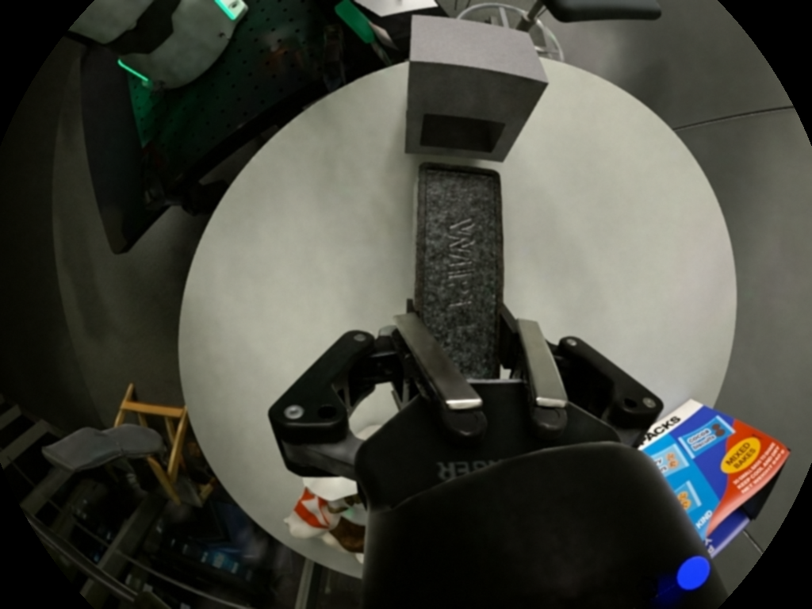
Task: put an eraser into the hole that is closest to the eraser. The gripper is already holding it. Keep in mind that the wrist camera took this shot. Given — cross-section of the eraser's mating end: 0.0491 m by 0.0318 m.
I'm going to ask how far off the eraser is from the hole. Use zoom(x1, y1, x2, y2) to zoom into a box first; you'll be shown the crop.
zoom(280, 20, 670, 410)
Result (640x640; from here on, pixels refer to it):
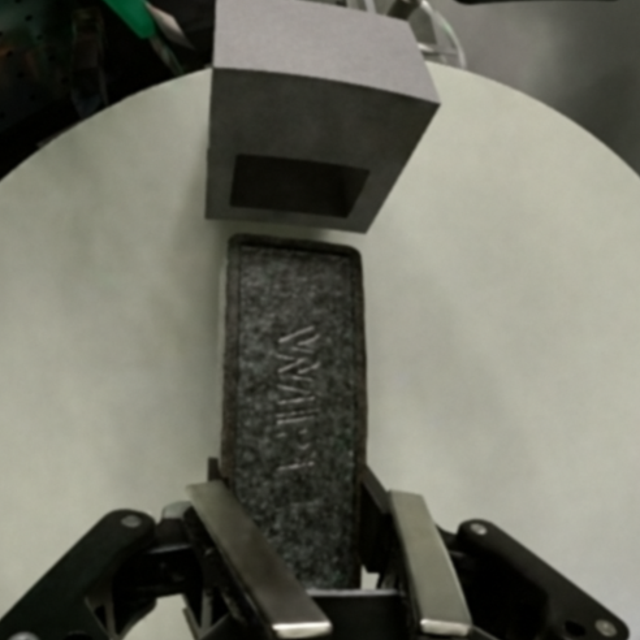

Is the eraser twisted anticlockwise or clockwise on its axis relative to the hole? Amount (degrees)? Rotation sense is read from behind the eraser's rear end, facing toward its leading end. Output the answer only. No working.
1.4° clockwise

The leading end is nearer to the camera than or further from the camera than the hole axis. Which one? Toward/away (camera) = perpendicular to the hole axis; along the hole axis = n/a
further

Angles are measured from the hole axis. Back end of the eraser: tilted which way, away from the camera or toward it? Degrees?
Away from the camera, 5.1°

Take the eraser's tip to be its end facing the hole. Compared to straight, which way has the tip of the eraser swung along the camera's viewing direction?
Toward the camera

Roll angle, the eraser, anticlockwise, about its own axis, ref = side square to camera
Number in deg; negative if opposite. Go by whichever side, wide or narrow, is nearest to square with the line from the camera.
-12.6

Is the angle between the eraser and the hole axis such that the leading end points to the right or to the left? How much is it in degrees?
1.2° right

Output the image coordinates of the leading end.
(287, 255)

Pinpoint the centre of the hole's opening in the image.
(297, 187)

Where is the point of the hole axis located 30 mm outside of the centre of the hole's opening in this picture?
(301, 249)

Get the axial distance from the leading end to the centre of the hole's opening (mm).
27.3

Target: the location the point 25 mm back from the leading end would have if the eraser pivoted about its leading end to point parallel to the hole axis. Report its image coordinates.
(289, 313)

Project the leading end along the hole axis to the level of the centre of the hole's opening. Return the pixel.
(284, 200)
